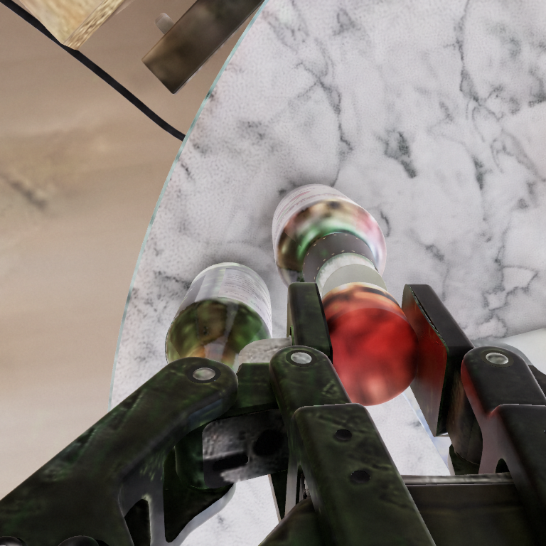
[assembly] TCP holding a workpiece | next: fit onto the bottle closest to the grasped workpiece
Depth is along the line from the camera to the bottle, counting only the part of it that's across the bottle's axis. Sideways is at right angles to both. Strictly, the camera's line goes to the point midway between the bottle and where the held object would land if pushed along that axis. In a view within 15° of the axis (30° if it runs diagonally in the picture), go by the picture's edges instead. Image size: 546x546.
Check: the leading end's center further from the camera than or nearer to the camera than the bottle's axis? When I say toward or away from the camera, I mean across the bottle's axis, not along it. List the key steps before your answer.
Leading end at (356, 327), bottle at (354, 296)
Gap along the axis ≈ 39.6 mm
Pushed straight on, it lands at (339, 292)
Its miss has a component of 10.9 px nearer to the camera
Scale that way ≈ 3.02 px/mm
Offset = 10.9 / 3.02 = 3.6 mm
Final answer: Nearer

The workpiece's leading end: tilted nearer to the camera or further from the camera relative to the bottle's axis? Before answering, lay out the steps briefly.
Leading end at (356, 327)
10 mm back along its center line: (362, 341)
If it were straight, that would be at (361, 338)
The difference has a component of 2.9 px further from the camera
At about 3.88 px/mm, that's 2.9 / 3.88 = 0.7 mm
Its rear end leans asin(0.7 / 10) = 4° that way, so its leading end points nearer to the camera
Final answer: Nearer

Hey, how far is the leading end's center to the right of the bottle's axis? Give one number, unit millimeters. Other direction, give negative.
-3.8
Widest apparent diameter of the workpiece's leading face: 96 px
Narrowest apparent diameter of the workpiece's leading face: 88 px
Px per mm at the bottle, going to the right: 3.1
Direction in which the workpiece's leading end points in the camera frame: [-0.04, -0.27, 0.96]
